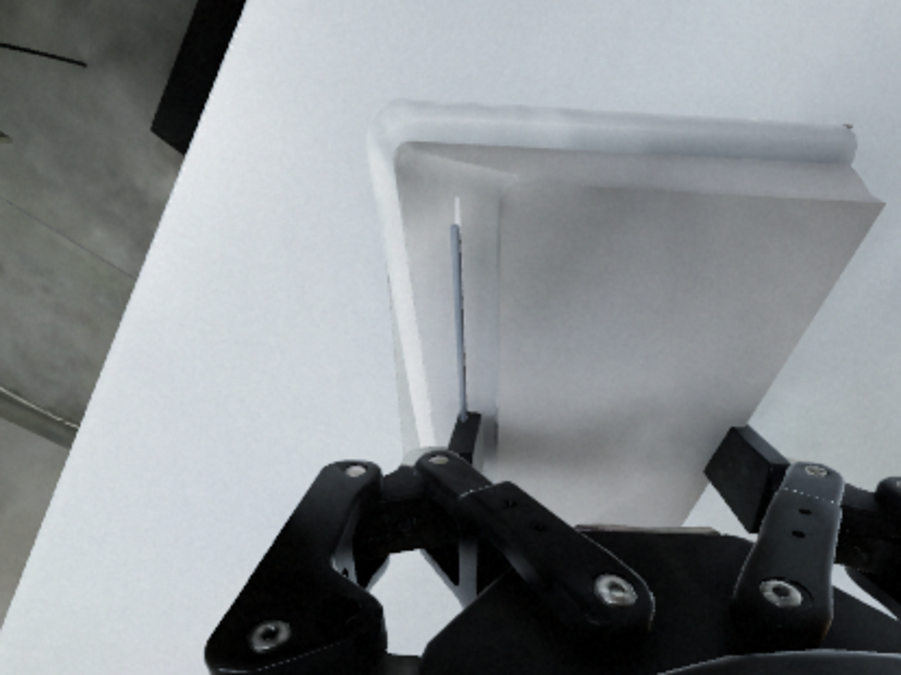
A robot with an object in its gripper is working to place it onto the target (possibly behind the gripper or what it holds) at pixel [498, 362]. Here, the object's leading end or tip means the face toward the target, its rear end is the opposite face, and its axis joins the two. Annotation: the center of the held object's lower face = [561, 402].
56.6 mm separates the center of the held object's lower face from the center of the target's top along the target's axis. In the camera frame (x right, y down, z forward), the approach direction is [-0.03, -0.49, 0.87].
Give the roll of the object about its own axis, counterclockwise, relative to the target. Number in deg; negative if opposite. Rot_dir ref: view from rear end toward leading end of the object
0.3

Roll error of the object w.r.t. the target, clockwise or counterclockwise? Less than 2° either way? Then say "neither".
neither

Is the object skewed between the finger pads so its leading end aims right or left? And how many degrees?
1.0° left
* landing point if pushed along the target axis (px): [545, 350]

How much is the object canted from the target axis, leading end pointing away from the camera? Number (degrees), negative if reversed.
-23.0

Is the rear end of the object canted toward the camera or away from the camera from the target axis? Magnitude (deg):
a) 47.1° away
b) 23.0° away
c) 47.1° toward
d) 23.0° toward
b
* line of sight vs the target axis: 19.6°
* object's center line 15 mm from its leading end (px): [564, 437]

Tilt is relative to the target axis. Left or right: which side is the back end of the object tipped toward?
Left

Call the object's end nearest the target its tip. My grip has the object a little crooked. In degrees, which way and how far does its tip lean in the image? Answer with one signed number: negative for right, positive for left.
-5.3°
